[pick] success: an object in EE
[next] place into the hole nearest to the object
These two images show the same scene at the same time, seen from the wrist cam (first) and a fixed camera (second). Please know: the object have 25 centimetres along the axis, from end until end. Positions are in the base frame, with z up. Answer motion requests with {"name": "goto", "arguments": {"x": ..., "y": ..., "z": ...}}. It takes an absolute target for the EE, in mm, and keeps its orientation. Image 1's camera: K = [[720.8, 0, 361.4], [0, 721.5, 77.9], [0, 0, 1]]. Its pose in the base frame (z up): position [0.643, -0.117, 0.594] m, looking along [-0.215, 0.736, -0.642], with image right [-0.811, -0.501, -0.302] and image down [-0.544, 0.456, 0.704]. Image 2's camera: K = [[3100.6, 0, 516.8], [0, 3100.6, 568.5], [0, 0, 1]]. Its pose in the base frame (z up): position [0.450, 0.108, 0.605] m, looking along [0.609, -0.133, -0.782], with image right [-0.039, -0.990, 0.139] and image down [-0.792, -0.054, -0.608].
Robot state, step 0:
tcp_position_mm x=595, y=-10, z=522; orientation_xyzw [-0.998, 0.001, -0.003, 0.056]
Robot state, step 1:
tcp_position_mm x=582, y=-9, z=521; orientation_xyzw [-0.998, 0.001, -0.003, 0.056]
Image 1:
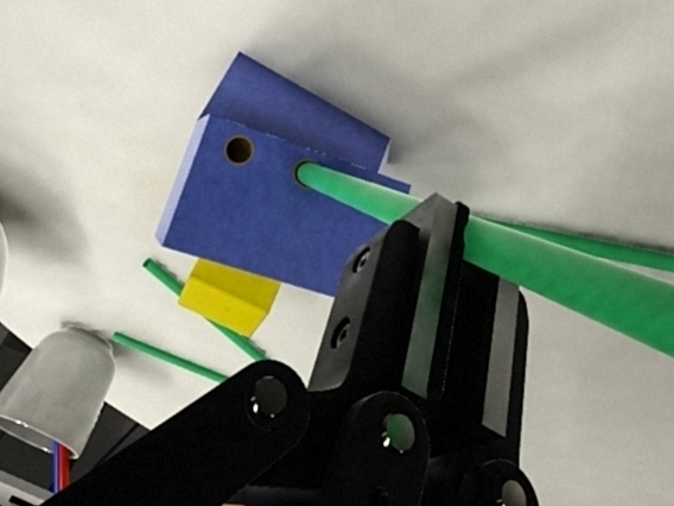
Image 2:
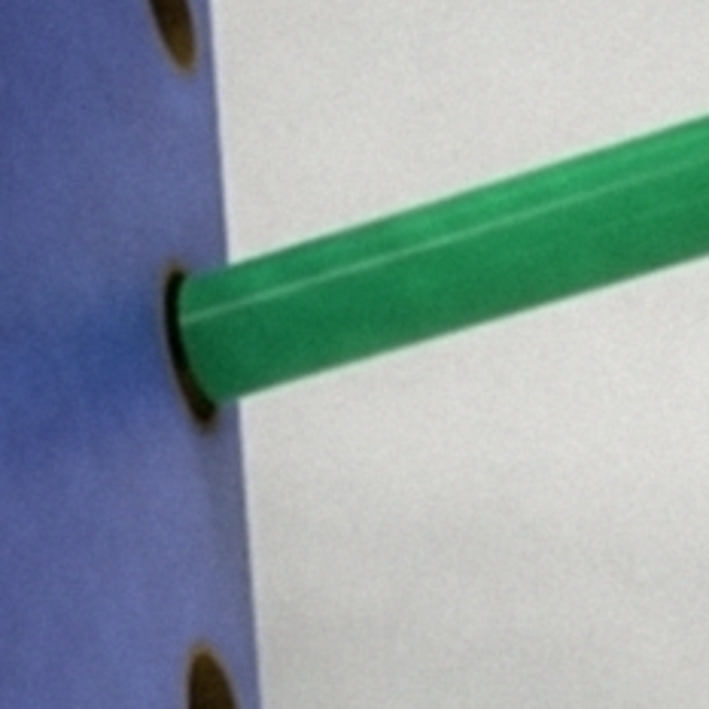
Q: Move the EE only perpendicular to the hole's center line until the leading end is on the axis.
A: {"name": "goto", "arguments": {"x": 582, "y": -9, "z": 521}}
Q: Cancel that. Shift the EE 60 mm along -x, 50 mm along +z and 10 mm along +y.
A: {"name": "goto", "arguments": {"x": 522, "y": 1, "z": 571}}
